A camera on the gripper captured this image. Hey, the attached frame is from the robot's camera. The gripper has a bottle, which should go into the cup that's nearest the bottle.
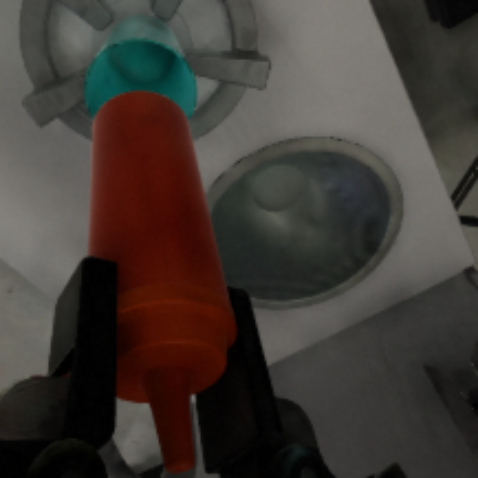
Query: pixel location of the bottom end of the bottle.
[141, 129]
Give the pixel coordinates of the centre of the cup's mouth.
[141, 94]
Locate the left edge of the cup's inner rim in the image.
[86, 91]
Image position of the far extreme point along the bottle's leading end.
[139, 165]
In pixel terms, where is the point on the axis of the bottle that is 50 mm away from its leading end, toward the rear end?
[142, 235]
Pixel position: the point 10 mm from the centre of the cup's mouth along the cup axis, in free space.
[140, 103]
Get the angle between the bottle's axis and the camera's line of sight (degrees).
37°
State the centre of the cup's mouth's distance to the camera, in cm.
20.2 cm
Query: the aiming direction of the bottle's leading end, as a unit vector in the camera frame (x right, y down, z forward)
[-0.11, -0.68, 0.73]
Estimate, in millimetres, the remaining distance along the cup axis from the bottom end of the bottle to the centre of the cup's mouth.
Can't tell exactly from this far: roughly 27 to 48 mm. A closer look would settle it.
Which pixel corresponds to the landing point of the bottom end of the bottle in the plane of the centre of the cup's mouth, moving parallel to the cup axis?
[142, 94]
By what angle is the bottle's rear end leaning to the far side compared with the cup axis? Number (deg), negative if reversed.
12
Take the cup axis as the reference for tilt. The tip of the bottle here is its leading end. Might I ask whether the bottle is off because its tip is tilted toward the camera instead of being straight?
Yes
